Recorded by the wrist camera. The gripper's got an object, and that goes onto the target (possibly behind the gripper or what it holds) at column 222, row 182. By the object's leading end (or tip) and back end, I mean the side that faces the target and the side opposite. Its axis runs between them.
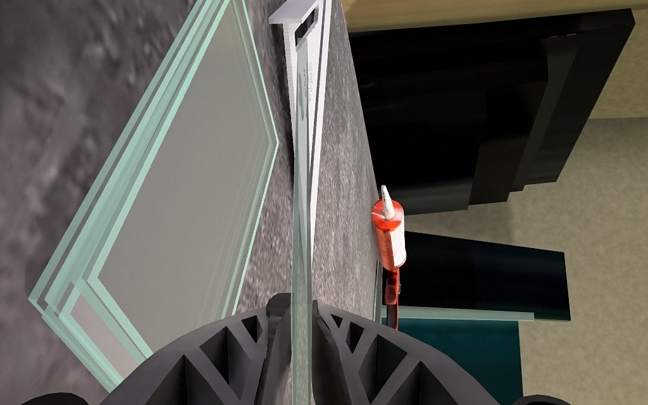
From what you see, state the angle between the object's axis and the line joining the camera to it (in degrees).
89.3
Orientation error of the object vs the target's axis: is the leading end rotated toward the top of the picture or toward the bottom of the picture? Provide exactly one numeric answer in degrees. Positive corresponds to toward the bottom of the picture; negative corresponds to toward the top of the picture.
-0.1
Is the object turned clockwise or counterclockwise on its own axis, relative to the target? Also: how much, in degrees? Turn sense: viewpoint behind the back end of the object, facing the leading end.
12.5° clockwise
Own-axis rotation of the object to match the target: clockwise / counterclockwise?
Counterclockwise
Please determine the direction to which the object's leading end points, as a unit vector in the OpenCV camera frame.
[-1.00, 0.00, -0.04]
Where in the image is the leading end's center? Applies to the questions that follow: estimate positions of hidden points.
(296, 235)
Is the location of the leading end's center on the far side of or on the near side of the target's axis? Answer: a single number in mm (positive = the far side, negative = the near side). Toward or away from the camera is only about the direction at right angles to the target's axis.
-5
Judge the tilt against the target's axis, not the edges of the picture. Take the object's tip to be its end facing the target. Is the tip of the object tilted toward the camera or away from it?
toward
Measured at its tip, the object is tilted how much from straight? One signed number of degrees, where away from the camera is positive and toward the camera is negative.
-12.3°
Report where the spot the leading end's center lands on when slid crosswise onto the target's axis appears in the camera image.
(299, 181)
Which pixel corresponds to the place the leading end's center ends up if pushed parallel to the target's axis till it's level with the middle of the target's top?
(217, 235)
